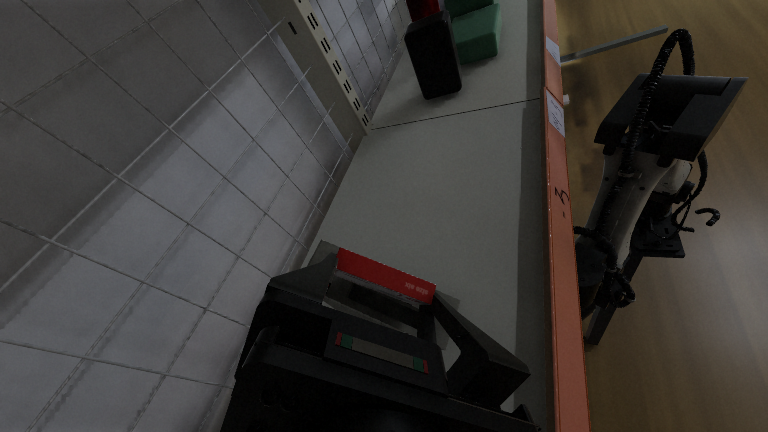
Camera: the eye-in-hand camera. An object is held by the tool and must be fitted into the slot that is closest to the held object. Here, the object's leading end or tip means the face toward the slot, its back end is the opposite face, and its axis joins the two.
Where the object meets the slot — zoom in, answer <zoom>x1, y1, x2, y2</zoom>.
<zoom>240, 180, 490, 430</zoom>
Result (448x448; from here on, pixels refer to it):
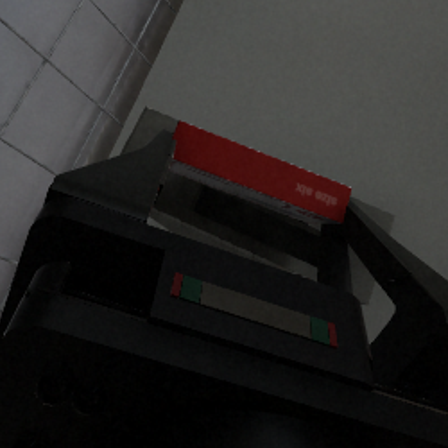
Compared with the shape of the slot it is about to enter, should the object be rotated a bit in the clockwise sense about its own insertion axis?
Yes
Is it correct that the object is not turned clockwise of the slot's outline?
Yes
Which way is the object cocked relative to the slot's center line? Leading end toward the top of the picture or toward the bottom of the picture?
up
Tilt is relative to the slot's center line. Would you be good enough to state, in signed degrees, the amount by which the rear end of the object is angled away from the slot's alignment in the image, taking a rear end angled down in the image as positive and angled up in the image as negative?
+4°
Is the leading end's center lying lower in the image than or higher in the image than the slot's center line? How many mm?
higher, 17.7 mm
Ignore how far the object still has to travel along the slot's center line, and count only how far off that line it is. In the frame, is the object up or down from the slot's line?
It's up from the line in the frame.
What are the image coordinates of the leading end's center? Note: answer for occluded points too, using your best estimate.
(239, 180)
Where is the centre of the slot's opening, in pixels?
(269, 226)
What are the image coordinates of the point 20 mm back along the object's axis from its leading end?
(250, 176)
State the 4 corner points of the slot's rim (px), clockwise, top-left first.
(203, 178), (350, 243), (338, 277), (188, 209)
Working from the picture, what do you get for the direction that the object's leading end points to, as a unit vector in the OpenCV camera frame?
[-0.25, 0.28, 0.93]
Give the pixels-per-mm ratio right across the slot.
2.4
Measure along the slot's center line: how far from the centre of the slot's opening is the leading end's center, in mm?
Can't tell exactly when looking along the axis: roughly 0 to 14 mm. A side view would help.
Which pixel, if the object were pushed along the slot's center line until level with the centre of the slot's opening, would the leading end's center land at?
(238, 182)
